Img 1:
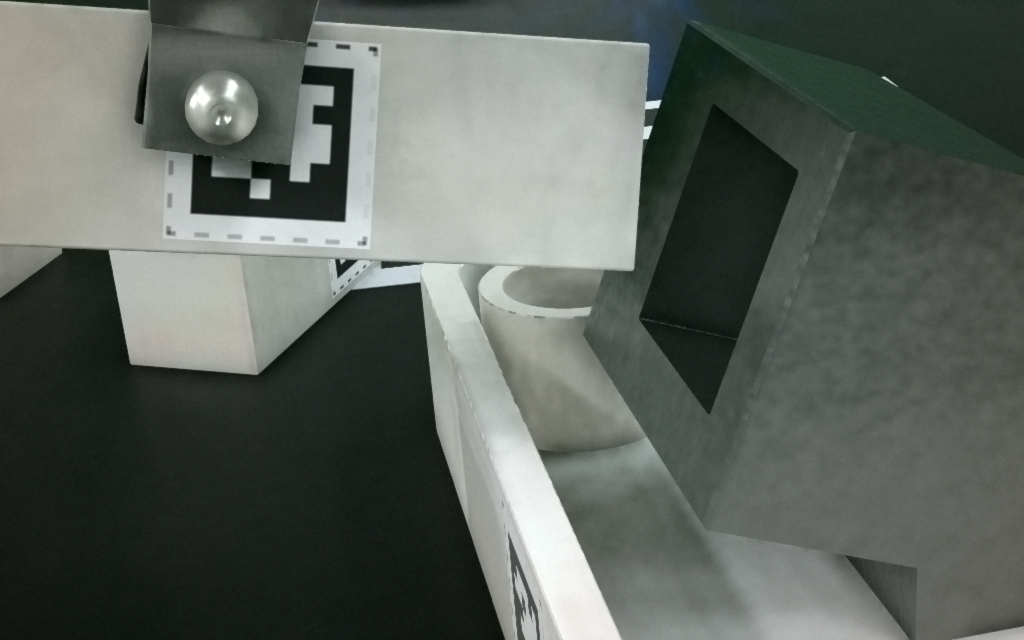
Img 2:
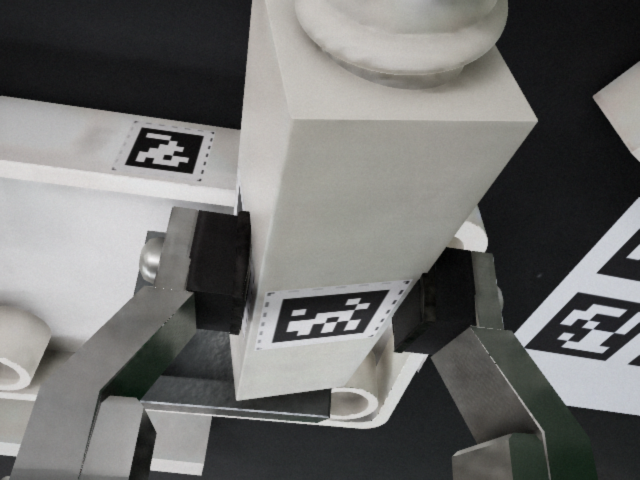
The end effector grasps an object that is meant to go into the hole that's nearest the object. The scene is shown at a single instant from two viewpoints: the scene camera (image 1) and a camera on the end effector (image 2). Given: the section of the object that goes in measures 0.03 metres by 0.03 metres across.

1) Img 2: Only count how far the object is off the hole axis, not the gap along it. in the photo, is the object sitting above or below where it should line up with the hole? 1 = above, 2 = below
2

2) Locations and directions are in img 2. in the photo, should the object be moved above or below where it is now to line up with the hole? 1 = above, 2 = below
1

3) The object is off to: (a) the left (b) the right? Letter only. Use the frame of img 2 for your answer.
b

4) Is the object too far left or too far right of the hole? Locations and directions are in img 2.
right

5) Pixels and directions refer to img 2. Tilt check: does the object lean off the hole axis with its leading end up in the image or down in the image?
down

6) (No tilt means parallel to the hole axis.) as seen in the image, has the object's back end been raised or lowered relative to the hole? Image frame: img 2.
it's been raised.

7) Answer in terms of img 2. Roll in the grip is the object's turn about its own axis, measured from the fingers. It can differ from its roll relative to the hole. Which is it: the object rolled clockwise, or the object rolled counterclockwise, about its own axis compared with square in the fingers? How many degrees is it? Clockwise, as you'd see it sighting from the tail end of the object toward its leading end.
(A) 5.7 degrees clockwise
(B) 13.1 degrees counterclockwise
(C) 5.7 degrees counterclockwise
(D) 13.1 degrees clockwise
B

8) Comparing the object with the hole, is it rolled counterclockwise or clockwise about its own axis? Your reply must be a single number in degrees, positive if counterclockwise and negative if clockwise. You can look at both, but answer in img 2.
13.0

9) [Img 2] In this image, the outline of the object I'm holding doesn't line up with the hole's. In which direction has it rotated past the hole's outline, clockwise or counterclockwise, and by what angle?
Counterclockwise, 13.0°.

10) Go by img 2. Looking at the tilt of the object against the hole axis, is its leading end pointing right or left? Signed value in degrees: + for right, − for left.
-3.7

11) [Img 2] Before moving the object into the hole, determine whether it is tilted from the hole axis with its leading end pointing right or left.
left
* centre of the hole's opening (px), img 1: (711,252)
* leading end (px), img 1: (616,153)
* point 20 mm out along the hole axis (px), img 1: (570,219)
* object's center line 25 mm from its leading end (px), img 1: (440,144)
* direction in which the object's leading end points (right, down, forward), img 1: [0.98, 0.03, 0.17]
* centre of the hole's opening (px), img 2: (214,323)
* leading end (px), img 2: (283,341)
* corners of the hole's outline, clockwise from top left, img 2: (168,266), (274,277), (262,384), (147,374)
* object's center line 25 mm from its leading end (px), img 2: (297,301)
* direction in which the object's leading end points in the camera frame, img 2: [-0.19, 0.55, 0.82]
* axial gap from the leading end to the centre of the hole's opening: 9.5 mm
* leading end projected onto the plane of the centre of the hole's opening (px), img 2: (281,347)
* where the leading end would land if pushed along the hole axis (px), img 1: (677,168)

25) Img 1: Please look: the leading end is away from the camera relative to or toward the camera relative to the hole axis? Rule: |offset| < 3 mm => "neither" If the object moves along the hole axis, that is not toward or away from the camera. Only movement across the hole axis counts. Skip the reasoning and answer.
away

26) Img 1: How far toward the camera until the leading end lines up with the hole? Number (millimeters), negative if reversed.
19.2

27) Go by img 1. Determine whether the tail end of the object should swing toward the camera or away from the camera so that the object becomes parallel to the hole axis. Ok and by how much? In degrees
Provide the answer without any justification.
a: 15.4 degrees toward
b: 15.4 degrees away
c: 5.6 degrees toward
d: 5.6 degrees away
c
